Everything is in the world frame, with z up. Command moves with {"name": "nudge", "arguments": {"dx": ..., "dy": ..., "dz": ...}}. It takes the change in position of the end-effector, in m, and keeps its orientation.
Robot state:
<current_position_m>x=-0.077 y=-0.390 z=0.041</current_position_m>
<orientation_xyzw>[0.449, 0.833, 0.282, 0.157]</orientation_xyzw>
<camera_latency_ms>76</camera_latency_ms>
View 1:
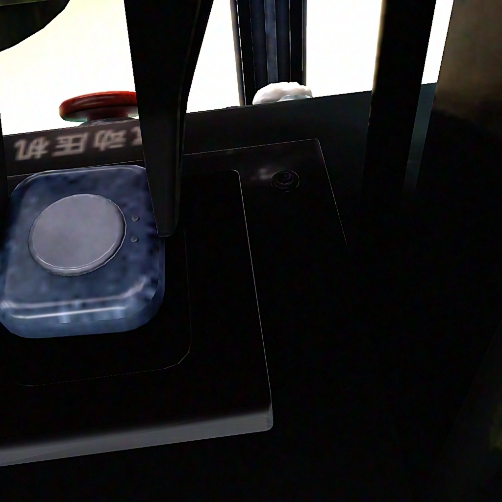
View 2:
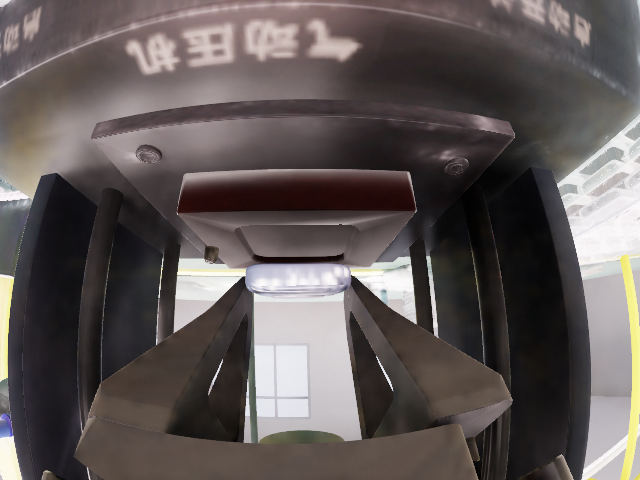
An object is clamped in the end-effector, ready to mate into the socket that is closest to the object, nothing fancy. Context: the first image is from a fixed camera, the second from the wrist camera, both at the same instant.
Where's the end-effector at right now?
x=-0.077 y=-0.390 z=0.041

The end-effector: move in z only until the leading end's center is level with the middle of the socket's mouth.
{"name": "nudge", "arguments": {"dx": 0.000, "dy": 0.000, "dz": -0.011}}
